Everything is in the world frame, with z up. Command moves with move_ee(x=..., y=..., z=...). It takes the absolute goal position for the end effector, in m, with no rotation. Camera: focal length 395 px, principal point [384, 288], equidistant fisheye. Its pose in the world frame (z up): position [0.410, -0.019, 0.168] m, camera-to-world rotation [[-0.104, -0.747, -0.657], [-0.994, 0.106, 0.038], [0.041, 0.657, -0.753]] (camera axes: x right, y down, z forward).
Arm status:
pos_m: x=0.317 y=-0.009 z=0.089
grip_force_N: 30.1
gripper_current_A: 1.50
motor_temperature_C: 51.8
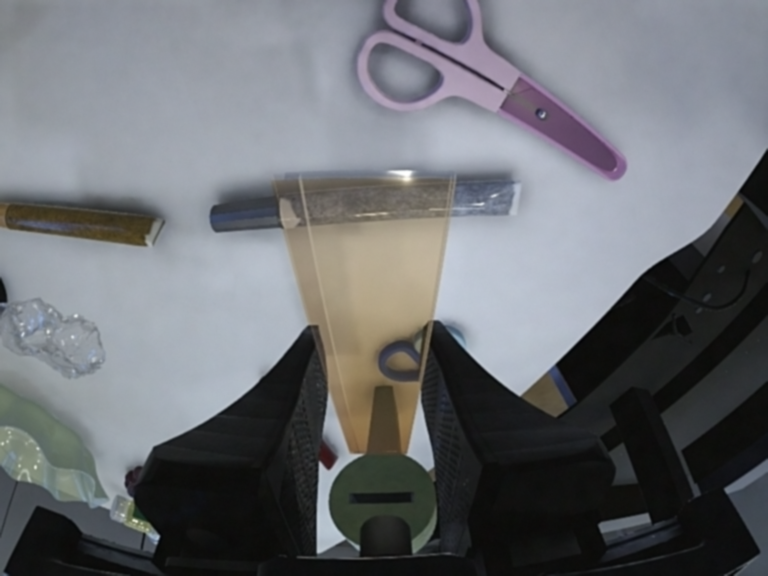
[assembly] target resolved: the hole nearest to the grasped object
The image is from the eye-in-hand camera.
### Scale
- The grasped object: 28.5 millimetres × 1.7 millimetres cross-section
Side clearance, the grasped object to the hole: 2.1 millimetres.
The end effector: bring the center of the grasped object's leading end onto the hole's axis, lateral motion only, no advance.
move_ee(x=0.317, y=-0.006, z=0.103)
